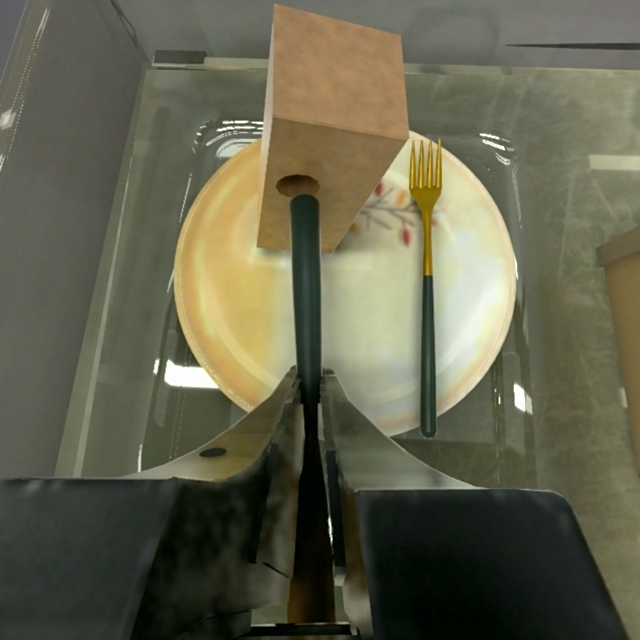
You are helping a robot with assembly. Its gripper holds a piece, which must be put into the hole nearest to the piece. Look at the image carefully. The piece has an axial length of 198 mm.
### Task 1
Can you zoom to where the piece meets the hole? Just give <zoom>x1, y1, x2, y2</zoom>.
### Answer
<zoom>240, 140, 400, 300</zoom>
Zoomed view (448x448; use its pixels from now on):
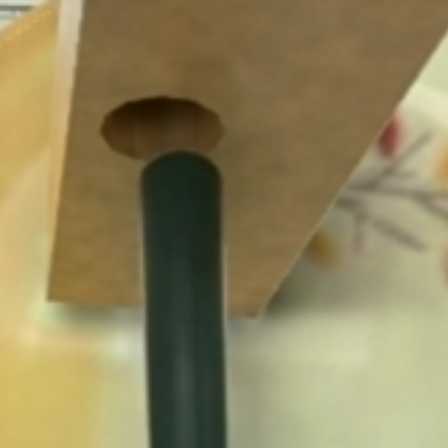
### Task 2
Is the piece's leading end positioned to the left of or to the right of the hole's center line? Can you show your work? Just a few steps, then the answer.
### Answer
Leading end at (180, 159), hole at (162, 131)
Gap along the axis ≈ 0.8 mm
Pushed straight in, it lands at (180, 154)
Its miss has a component of 17.4 px to the right
Scale that way ≈ 6.4 px/mm
Offset = 17.4 / 6.4 = 2.7 mm
So: Right
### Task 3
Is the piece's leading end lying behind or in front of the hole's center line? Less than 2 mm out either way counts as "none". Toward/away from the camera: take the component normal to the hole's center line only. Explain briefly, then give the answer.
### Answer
Leading end at (180, 159), hole at (162, 131)
Gap along the axis ≈ 0.8 mm
Pushed straight in, it lands at (180, 154)
Its miss has a component of 23.0 px away from the viewer
Scale that way ≈ 3.77 px/mm
Offset = 23.0 / 3.77 = 6.1 mm
So: Behind
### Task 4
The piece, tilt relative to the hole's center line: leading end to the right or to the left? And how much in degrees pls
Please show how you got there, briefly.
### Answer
Leading end at (180, 159)
30 mm back along its center line: (184, 333)
If it were straight, that would be at (181, 336)
The difference has a component of 3.3 px to the right
At about 6.57 px/mm, that's 3.3 / 6.57 = 0.5 mm
Its back end leans asin(0.5 / 30) = 1° that way, so its leading end points to the left
So: 1° left
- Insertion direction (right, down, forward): [-0.02, -0.98, 0.21]
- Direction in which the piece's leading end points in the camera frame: [-0.04, -0.97, 0.24]
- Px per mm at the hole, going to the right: 6.5
